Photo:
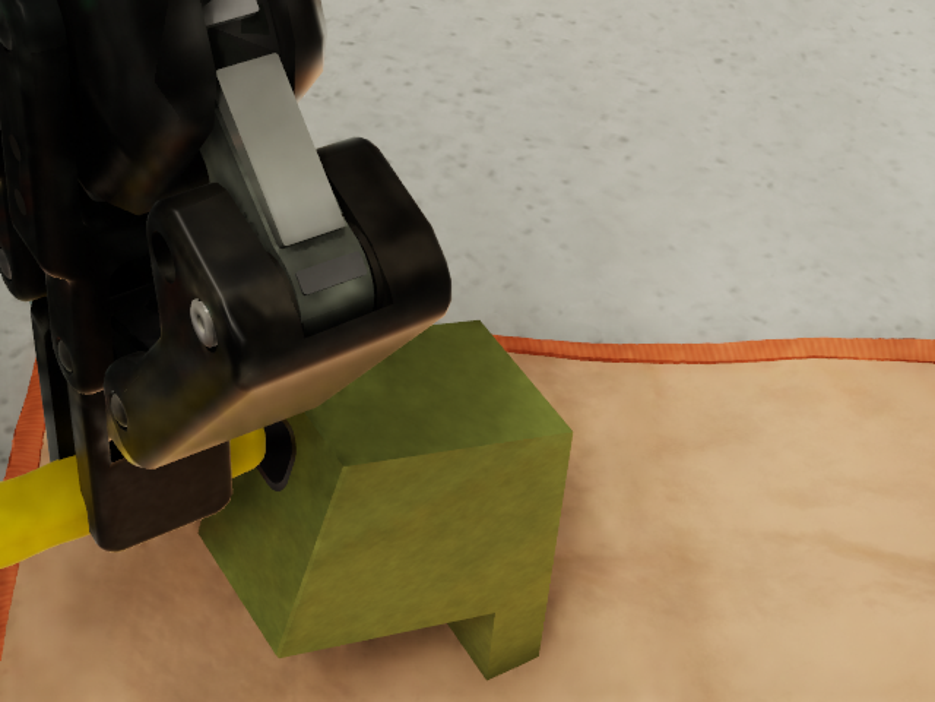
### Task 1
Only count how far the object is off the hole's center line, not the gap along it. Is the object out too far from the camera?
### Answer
No

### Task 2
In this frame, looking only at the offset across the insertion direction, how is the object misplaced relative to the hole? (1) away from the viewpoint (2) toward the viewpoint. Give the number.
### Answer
2

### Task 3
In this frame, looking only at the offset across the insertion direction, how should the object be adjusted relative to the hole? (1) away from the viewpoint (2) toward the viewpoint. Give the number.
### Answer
1

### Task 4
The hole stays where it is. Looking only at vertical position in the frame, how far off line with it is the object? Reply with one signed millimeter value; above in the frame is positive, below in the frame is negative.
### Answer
+2.9 mm

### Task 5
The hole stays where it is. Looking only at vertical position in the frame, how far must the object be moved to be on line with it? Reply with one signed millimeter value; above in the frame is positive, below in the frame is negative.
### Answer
-2.9 mm

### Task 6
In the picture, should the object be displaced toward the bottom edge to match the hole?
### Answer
Yes

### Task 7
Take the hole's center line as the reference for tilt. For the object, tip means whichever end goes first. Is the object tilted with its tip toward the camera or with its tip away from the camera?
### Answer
It's tilted 11.3° with its tip toward the camera.

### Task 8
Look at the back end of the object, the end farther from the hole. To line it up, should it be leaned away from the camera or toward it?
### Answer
Toward it

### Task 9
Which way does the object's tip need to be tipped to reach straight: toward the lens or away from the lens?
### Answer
Away from the lens, by 11.3°.

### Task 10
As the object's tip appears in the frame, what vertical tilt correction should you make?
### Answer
Tip tilted down

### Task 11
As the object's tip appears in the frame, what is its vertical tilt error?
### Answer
Tip tilted up
